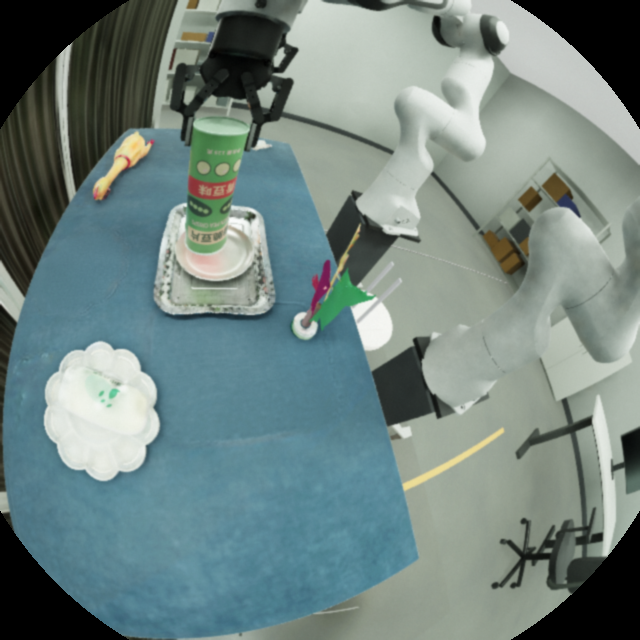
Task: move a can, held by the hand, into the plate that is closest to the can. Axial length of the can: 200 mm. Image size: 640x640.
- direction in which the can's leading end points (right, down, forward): [-0.37, 0.49, 0.79]
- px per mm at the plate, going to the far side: 0.4
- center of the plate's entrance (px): (215, 247)
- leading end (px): (205, 241)
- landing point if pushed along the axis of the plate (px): (205, 245)
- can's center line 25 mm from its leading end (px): (206, 229)
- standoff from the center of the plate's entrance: 11.5 mm
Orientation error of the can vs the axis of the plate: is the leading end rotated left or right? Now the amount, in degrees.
1° right
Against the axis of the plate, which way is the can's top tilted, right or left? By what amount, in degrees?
1° left
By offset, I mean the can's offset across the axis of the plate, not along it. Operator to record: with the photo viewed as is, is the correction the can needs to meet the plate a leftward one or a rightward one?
Rightward
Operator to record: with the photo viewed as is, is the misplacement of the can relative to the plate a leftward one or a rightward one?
Leftward
